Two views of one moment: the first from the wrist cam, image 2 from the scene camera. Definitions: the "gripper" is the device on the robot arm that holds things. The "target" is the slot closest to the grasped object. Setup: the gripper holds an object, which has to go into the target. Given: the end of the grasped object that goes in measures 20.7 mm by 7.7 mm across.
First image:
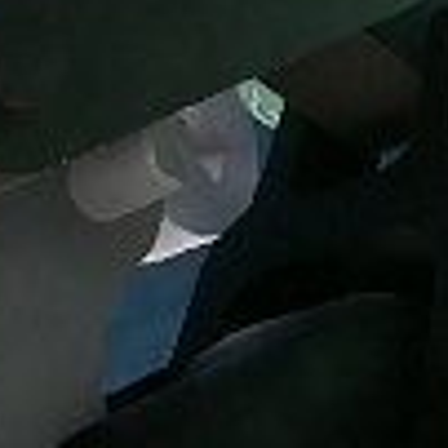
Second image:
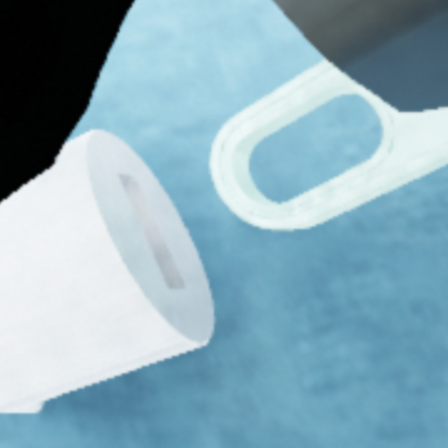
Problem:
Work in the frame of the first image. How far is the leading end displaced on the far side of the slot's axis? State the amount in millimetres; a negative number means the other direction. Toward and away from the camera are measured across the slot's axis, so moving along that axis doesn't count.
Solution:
-0.3
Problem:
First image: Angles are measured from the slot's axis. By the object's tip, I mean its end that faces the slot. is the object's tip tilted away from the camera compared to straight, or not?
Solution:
yes
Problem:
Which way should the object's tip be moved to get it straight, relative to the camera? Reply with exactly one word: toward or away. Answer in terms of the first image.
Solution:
toward
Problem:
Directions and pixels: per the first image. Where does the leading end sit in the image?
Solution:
(252, 94)
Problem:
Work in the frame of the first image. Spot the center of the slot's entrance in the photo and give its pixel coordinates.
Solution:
(190, 121)
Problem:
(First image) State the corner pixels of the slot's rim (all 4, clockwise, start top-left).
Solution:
(164, 61), (230, 149), (216, 182), (147, 92)
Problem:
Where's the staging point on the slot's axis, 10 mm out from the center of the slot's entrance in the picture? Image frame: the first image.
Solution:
(232, 103)
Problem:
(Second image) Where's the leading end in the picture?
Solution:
(226, 194)
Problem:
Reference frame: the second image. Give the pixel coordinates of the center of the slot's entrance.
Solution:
(151, 229)
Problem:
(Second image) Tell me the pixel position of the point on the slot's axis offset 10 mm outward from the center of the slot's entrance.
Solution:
(201, 207)
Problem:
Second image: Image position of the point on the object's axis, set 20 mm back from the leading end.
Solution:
(334, 137)
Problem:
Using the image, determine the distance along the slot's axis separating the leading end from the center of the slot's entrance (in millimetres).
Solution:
14.9 mm
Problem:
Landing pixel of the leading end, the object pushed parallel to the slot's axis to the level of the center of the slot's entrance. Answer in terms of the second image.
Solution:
(150, 228)
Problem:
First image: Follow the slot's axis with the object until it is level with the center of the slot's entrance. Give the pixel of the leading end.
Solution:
(189, 120)
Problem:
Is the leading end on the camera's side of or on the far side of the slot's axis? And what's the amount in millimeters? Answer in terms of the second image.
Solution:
Camera's side, 0.1 mm
